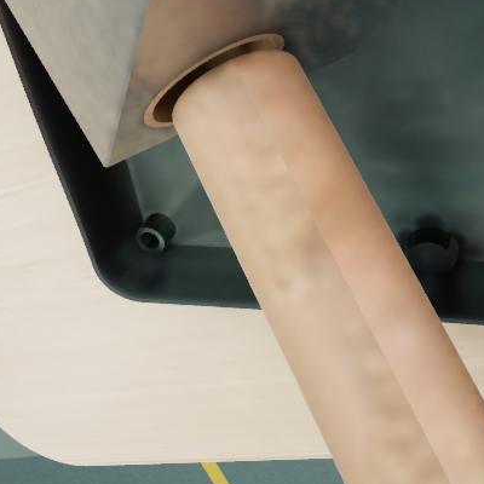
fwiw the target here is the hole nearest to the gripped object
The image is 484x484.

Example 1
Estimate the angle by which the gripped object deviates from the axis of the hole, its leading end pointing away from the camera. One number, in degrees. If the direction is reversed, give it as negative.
+9
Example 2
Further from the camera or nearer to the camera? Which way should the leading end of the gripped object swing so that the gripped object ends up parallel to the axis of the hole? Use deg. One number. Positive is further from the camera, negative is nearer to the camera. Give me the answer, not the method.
-9
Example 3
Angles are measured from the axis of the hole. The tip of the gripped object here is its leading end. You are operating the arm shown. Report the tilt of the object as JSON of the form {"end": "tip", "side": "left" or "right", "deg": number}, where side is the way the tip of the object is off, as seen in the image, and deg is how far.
{"end": "tip", "side": "right", "deg": 5}
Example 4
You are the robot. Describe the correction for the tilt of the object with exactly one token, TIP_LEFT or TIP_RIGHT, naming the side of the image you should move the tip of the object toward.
TIP_LEFT
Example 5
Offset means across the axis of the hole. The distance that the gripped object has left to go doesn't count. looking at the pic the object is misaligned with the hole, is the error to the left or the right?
to the right
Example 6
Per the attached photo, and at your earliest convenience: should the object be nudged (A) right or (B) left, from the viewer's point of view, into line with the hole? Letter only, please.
B
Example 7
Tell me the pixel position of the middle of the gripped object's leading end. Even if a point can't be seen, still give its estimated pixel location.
(234, 89)
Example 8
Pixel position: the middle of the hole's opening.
(215, 82)
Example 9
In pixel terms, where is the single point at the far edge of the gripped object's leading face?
(247, 112)
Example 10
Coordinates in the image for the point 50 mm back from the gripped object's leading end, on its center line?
(347, 310)
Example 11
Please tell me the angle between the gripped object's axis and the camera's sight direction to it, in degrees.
66 degrees
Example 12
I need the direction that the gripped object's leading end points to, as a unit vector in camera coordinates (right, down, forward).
[-0.45, -0.86, 0.25]
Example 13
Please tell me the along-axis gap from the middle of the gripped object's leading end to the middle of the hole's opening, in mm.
3.3 mm
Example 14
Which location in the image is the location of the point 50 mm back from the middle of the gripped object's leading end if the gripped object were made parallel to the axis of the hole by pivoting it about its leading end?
(366, 299)
